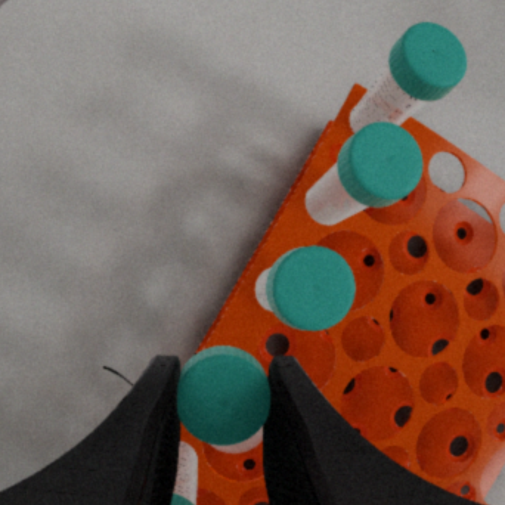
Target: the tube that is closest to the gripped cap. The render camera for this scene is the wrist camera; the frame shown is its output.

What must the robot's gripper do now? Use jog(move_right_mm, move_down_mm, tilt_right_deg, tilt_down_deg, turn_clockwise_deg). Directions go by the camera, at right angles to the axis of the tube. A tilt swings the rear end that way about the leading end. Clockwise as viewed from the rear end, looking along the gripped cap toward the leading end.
jog(3.0, 7.8, 1, -2, 0)
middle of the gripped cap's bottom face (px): (222, 390)
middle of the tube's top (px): (234, 420)
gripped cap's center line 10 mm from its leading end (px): (223, 401)
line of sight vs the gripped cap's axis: 13.2°
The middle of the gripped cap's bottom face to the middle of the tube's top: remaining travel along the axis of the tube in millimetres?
Unclear when looking along the axis: probably 0 to 13 mm. A look from the side would settle it.
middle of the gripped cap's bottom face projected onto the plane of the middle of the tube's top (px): (222, 388)
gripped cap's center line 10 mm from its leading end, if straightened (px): (224, 399)
